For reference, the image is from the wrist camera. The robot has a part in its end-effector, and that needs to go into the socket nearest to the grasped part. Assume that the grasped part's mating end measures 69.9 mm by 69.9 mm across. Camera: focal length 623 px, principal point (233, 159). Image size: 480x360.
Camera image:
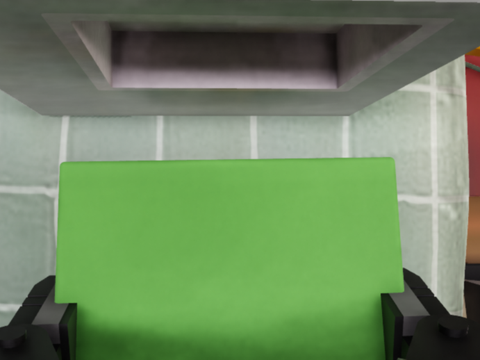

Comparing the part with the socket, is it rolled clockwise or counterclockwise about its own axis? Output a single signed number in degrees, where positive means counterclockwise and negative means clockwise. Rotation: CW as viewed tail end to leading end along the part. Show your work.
Across its leading end, its midline runs from (90, 186) to (357, 183)
Matched to the socket, that would run from (89, 185) to (355, 184)
So it's rolled about 2° counterclockwise
Final answer: 2

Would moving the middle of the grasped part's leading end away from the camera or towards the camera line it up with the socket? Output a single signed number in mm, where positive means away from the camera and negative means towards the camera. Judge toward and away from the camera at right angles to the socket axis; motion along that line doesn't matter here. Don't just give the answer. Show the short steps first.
Leading end at (224, 185), socket at (236, 62)
Gap along the axis ≈ 31.1 mm
Pushed straight in, it lands at (223, 67)
Its miss has a component of 5.0 px away from the camera
Scale that way ≈ 0.85 px/mm
Offset = 5.0 / 0.85 = 5.9 mm
Final answer: -5.9

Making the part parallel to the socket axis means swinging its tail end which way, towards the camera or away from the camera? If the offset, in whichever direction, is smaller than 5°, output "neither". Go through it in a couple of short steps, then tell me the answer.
If it were straight, the part would be seen about 88° from end-on
It's seen about 80° from end-on
Its tail end leans 88 - 80 = 8° towards the camera, so its leading end points away from the camera
Final answer: Away

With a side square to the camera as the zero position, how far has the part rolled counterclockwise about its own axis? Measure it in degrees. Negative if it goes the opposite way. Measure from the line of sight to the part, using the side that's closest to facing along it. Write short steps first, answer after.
Across its leading end, its midline runs from (90, 186) to (357, 183)
Square to the camera, that would run from (90, 187) to (357, 183)
So it's rolled about 2° clockwise
Final answer: -2

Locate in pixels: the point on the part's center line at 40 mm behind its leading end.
(227, 344)

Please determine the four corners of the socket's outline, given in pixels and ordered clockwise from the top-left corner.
(69, 20), (424, 24), (338, 88), (111, 87)

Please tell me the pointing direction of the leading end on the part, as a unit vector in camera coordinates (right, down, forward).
[-0.02, -0.98, 0.21]

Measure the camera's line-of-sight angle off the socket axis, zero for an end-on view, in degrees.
77°
